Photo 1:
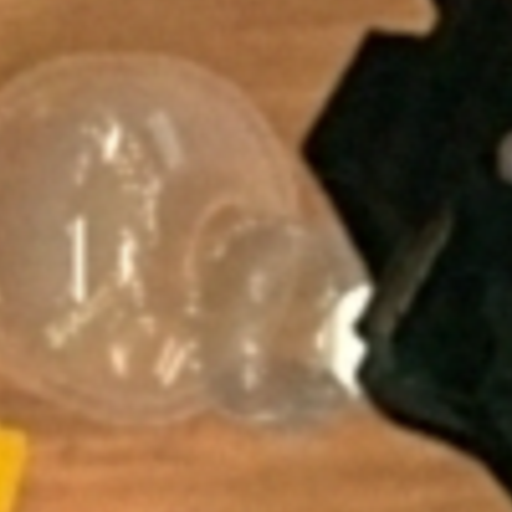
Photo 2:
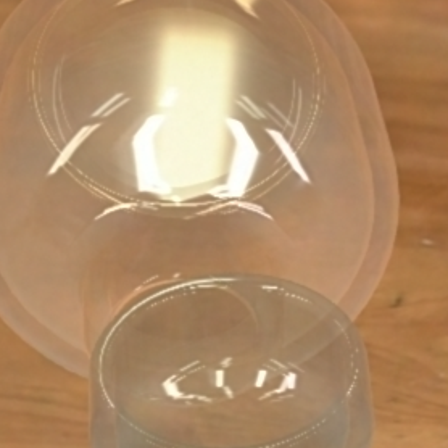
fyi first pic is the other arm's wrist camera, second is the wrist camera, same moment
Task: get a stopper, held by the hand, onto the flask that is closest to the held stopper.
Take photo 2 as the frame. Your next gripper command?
Swing the stopper's back end 2.9° toward the viewer, pivoting on its leading end. Shift the stopper 6 mm to the left and 8 mm away from the viewer. Then push it straight on.
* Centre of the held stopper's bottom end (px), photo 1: (262, 321)
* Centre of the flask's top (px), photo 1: (240, 261)
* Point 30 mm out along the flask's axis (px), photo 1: (336, 283)
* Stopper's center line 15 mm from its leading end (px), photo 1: (310, 329)
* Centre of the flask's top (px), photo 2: (185, 344)
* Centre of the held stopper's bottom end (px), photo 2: (229, 370)
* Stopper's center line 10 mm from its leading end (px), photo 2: (232, 424)
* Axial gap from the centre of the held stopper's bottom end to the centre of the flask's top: 14 mm
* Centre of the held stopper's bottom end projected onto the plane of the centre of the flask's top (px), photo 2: (225, 302)
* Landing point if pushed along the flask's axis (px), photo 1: (218, 309)

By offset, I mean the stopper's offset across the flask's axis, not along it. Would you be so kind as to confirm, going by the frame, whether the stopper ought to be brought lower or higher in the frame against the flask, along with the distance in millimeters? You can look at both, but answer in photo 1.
Higher, 10 mm

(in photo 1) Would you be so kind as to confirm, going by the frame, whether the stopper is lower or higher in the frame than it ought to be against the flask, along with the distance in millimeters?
Lower, 10 mm
